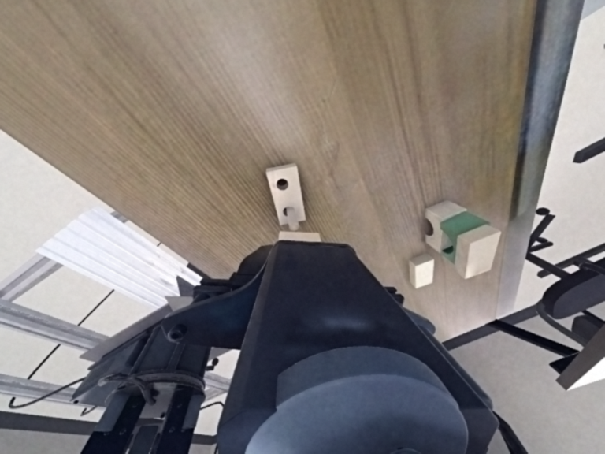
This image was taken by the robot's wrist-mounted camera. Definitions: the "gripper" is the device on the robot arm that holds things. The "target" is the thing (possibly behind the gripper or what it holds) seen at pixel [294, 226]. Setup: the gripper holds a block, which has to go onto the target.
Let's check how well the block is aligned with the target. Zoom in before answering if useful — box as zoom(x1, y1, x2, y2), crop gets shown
zoom(240, 190, 340, 290)
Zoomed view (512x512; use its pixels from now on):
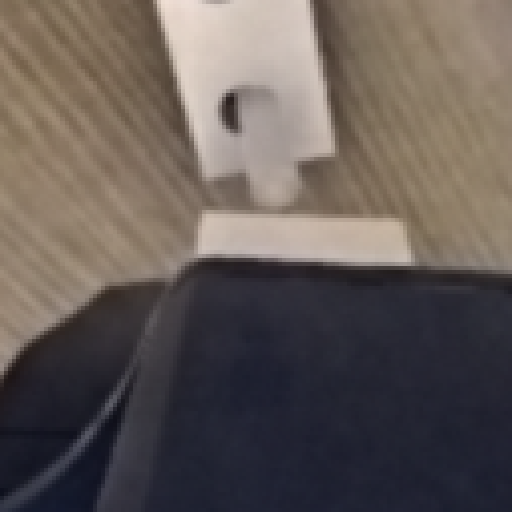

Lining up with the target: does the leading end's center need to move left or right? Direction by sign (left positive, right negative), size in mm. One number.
0.0

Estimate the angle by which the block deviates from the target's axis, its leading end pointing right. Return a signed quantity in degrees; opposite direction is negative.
5.6

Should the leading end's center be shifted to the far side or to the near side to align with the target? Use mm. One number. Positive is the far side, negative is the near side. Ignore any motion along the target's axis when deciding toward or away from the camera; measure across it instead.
-2.6

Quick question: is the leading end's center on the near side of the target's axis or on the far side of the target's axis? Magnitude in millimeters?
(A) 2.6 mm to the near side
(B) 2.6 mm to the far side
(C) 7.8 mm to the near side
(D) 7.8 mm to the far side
B

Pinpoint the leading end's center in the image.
(298, 296)

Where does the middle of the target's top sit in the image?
(276, 189)

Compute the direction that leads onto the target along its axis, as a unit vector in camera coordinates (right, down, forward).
[-0.15, -0.51, 0.85]

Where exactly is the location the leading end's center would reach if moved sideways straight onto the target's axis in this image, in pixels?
(295, 282)

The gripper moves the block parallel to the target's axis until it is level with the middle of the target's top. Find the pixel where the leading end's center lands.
(278, 201)

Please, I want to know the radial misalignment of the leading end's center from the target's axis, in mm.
2.6
